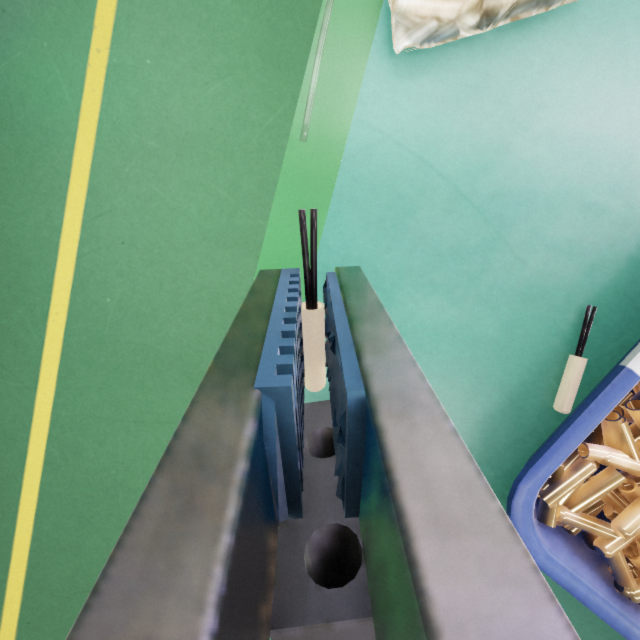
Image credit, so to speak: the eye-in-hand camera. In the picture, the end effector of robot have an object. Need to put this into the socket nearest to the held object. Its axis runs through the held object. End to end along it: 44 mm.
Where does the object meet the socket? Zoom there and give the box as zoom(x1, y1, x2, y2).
zoom(140, 260, 430, 550)
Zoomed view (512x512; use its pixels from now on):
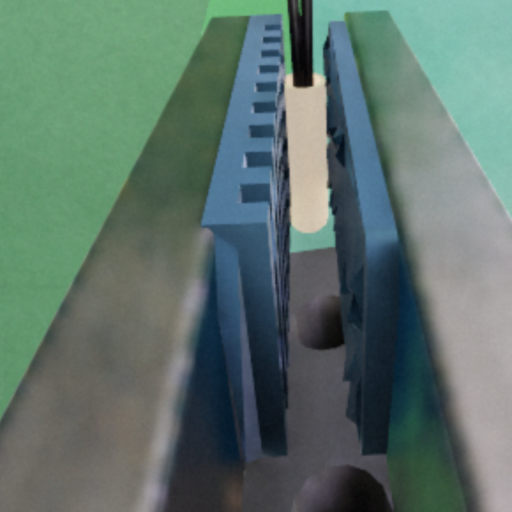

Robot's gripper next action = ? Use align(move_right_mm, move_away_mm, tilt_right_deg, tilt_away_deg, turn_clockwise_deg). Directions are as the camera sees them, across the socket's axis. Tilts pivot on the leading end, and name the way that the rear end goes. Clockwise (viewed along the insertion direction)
align(0.1, 1.0, -6, 5, 0)
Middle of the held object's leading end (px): [309, 224]
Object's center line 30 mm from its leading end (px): [300, 28]
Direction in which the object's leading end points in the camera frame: [0.03, 0.90, 0.44]
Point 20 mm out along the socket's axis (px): [308, 216]
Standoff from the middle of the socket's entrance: 19.2 mm
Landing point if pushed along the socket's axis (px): [326, 325]
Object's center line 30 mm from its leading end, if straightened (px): [274, 25]
